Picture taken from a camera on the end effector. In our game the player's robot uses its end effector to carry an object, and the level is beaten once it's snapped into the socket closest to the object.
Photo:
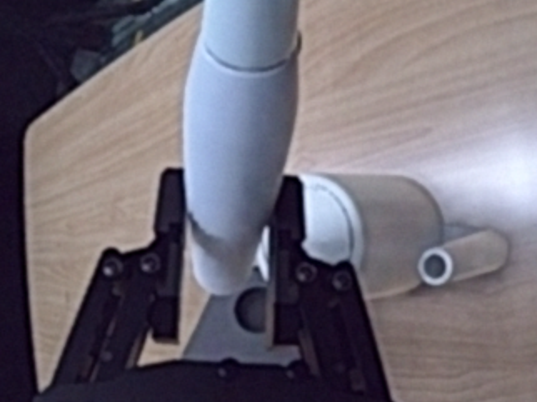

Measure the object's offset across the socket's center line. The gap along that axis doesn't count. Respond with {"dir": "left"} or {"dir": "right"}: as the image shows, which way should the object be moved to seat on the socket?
{"dir": "right"}
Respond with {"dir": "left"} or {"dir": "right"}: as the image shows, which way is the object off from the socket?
{"dir": "left"}
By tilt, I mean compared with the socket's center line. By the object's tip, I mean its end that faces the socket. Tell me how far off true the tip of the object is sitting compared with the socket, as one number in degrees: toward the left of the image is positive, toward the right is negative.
11°
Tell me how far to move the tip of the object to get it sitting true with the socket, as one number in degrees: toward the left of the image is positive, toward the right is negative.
-11°
